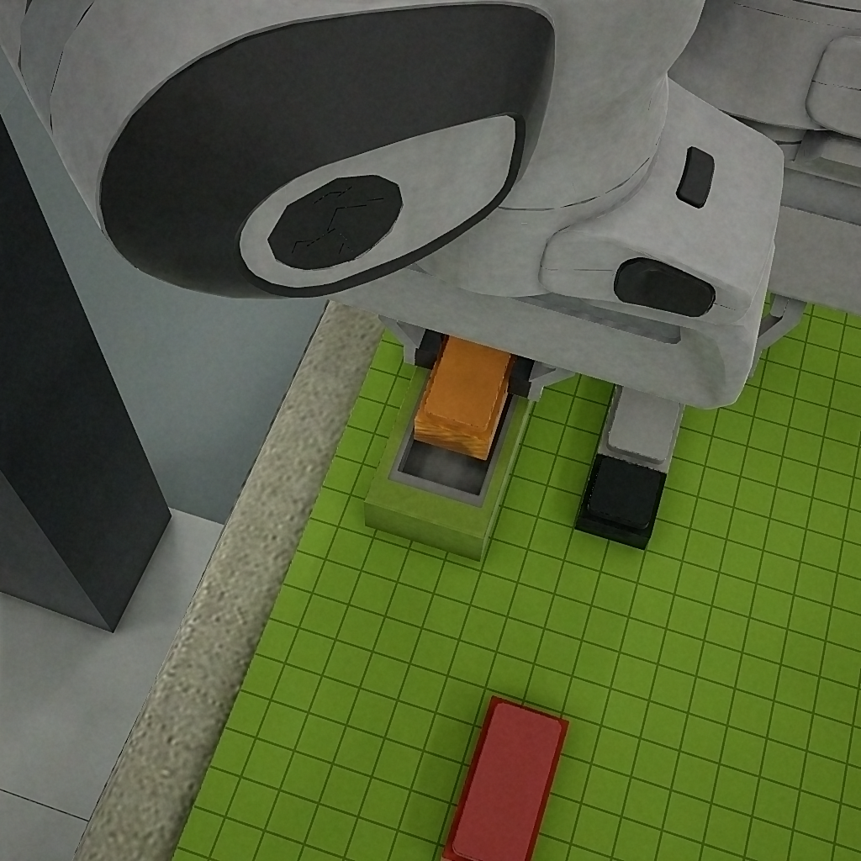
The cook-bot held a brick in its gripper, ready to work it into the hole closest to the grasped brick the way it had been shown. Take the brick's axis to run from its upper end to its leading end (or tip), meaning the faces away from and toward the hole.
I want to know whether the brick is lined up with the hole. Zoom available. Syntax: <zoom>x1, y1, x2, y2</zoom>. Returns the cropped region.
<zoom>280, 290, 630, 640</zoom>
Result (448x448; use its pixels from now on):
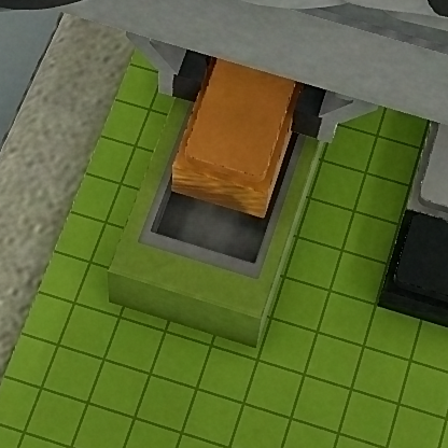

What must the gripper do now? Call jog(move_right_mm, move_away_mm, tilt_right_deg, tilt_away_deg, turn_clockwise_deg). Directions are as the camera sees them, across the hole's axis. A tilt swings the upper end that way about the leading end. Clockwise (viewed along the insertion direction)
jog(-2.7, -10.7, 0, 2, 1)

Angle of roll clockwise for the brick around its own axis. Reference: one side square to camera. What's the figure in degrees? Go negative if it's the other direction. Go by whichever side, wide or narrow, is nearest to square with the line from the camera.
11

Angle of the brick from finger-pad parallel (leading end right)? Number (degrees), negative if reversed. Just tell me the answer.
1

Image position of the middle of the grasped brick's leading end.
[245, 123]

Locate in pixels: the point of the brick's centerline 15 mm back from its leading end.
[247, 101]

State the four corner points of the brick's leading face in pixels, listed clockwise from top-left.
[227, 32], [316, 57], [263, 218], [171, 191]

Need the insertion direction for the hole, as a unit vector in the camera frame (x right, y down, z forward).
[-0.03, 0.46, 0.89]

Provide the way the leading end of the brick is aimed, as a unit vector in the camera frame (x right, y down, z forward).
[-0.02, 0.43, 0.90]

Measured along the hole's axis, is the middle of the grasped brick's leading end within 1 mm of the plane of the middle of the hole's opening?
no

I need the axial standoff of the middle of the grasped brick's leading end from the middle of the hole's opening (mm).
7.6

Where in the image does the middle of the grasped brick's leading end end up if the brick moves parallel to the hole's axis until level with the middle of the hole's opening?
[244, 134]
